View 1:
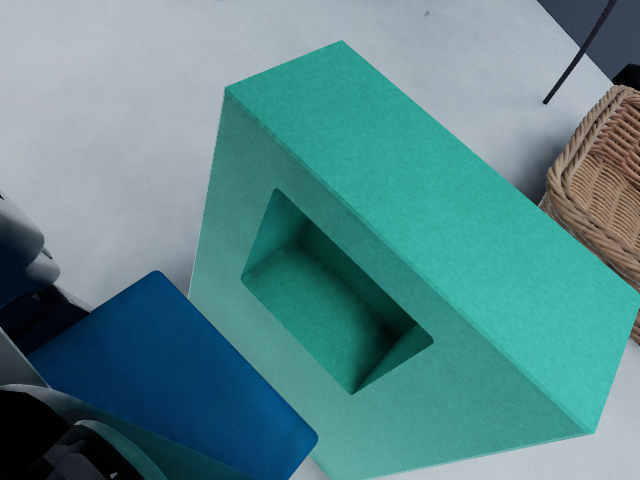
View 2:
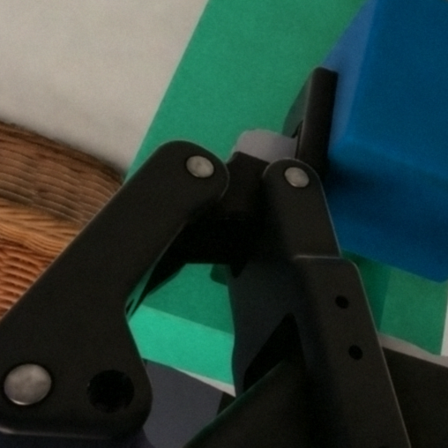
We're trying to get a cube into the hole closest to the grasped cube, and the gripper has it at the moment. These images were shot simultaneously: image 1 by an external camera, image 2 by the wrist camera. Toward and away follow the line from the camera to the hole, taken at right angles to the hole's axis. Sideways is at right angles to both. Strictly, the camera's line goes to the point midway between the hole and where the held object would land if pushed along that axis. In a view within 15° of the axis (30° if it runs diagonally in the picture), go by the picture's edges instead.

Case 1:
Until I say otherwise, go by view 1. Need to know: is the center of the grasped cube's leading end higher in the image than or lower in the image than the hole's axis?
higher
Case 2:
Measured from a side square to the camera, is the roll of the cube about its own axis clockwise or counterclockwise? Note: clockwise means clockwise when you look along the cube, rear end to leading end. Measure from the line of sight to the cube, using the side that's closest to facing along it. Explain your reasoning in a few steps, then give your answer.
Across its leading end, its midline runs from [156, 311] to [291, 455]
Square to the camera, that would run from [157, 307] to [288, 456]
So it's rolled about 7° counterclockwise
Final answer: counterclockwise
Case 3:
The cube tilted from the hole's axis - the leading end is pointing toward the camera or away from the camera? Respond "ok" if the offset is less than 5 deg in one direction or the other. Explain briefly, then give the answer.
If it were straight, the cube would be seen about 75° from end-on
It's seen about 74° from end-on
Its rear end leans 75 - 74 = 1° toward the camera, so its leading end points away from the camera
Final answer: ok
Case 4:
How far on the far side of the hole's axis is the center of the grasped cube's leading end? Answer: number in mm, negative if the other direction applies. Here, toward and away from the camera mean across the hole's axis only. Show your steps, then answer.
View 1: leading end at [221, 380], hole at [318, 304]
View 2: leading end at [375, 175], hole at [317, 228]
Let g be the gap along the axis, d the offset away from view 1's camera, and s the offset downward in view 1
s ≈ -2.5 mm
In view 1 it looks 30.6 mm out along the axis: 0.87 g + 0.5 d + 0.01 s = 30.6
In view 2 it looks 21.4 mm out along the axis: 0.51 g + 0.79 d - 0.35 s = 21.4
Solving: g = 32.2 mm, d = 5.2 mm
Final answer: 5.2
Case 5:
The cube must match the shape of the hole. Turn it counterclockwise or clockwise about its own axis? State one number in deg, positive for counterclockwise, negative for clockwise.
-1
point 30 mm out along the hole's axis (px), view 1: [239, 377]
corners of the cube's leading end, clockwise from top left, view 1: [157, 264], [323, 436], [269, 468], [155, 344]
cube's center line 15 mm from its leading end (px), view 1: [172, 426]
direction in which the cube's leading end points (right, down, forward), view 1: [0.62, -0.51, 0.59]
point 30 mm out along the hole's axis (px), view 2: [358, 190]
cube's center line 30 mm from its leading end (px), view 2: [426, 127]
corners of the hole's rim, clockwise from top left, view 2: [261, 126], [406, 187], [377, 338], [208, 279]
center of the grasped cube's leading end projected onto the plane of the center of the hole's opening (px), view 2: [330, 217]
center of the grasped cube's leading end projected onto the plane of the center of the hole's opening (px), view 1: [305, 304]
